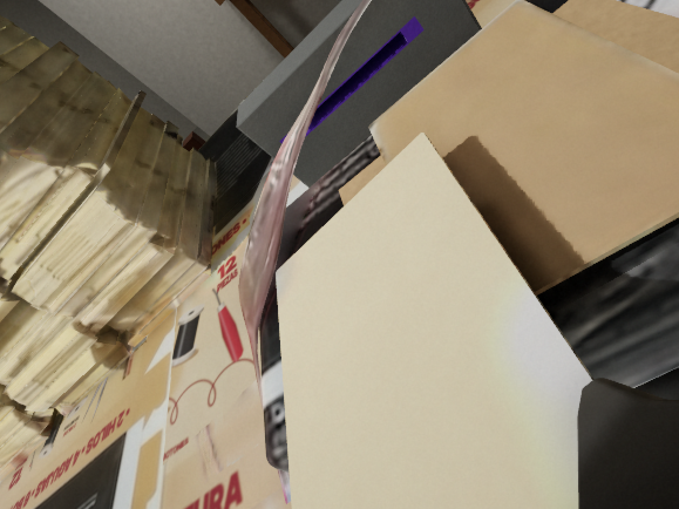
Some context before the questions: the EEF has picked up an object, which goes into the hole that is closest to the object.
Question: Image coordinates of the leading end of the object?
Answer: [343, 209]

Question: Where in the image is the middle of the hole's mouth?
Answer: [347, 89]

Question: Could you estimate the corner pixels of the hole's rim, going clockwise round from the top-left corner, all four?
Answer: [291, 131], [400, 31], [408, 42], [300, 139]

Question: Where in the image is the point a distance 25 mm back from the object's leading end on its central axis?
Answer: [358, 263]

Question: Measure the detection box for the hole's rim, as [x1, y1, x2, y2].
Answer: [291, 31, 408, 139]

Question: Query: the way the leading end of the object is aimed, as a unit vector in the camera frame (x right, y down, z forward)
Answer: [-0.14, -0.64, 0.76]

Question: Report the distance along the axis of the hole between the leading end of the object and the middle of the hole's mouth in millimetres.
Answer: 104.5 mm

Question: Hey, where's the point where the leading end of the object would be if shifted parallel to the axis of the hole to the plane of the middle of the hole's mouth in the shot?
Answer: [311, 88]

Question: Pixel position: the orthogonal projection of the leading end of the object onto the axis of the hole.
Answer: [398, 208]

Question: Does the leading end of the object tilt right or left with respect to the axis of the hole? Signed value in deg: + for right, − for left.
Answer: -0.5

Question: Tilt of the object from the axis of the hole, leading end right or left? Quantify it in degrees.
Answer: left, 0.5°

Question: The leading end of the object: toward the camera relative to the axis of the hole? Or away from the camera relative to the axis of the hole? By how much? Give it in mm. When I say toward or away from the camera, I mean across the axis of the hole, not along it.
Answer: toward, 7.2 mm

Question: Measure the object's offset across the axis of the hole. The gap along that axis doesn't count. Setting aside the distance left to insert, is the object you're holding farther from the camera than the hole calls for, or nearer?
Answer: Nearer

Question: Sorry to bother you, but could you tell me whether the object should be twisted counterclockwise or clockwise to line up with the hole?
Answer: Clockwise

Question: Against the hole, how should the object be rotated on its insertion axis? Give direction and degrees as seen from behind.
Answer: Clockwise 6.1°
